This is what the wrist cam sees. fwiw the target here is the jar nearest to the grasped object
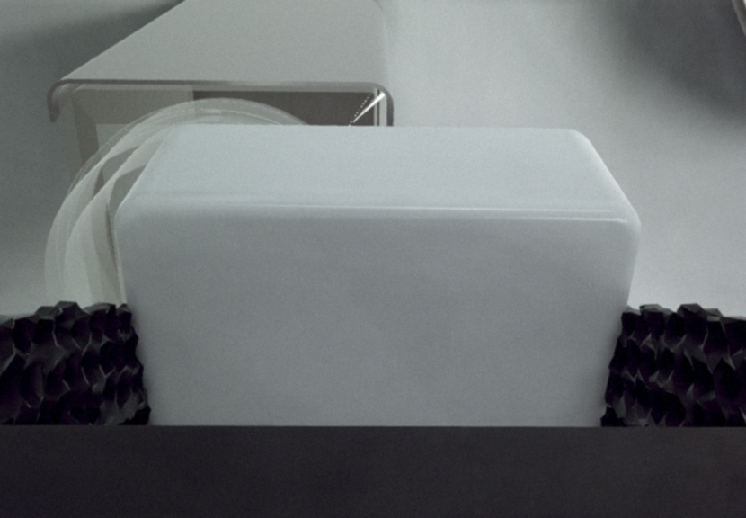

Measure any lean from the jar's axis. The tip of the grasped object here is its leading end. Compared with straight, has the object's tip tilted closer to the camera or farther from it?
Closer to the camera.
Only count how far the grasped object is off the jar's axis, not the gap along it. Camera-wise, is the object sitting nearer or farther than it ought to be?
nearer
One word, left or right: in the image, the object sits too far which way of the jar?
right
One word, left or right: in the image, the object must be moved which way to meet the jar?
left
